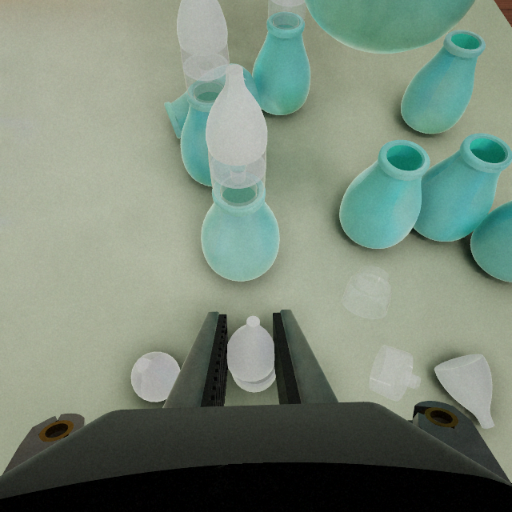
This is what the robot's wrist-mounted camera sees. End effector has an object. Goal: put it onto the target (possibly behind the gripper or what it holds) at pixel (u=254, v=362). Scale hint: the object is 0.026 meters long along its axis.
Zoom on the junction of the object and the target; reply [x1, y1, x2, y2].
[180, 280, 310, 410]
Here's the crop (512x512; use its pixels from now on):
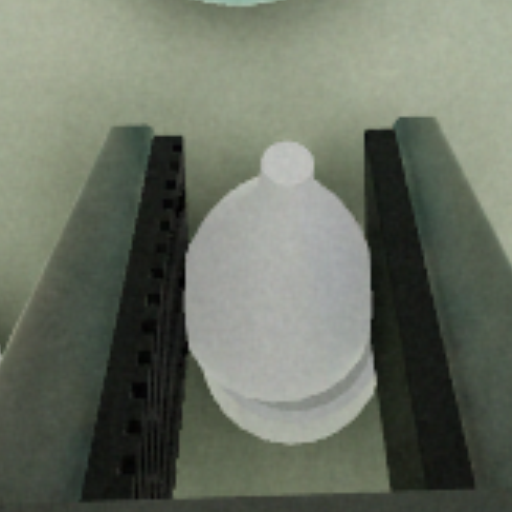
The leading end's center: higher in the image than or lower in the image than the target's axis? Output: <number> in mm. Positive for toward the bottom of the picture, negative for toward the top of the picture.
-0.5
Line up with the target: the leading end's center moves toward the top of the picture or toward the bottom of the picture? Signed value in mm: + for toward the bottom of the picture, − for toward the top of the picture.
0.5
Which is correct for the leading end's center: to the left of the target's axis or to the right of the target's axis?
left
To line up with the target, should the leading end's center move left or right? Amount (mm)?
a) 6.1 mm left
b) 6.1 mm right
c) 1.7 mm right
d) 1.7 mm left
c
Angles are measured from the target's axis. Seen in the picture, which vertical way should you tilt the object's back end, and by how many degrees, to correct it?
Down, 15°
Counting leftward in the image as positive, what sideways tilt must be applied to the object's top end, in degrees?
2°
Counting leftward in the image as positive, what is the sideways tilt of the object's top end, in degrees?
-2°
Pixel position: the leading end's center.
[276, 310]
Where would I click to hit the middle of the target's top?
[293, 325]
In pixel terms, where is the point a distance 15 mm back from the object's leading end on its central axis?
[283, 230]
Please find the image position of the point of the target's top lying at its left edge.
[200, 325]
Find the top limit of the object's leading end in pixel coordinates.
[276, 224]
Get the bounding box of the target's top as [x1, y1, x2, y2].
[201, 234, 385, 422]
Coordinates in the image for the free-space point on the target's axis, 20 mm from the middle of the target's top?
[296, 275]
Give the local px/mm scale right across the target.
9.6
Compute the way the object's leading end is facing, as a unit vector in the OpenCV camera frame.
[-0.05, 0.70, 0.71]
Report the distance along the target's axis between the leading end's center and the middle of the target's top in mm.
Unclear when looking along the axis: roughly 0 to 8 mm. A side view would help.
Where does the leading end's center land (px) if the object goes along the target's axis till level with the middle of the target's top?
[276, 321]
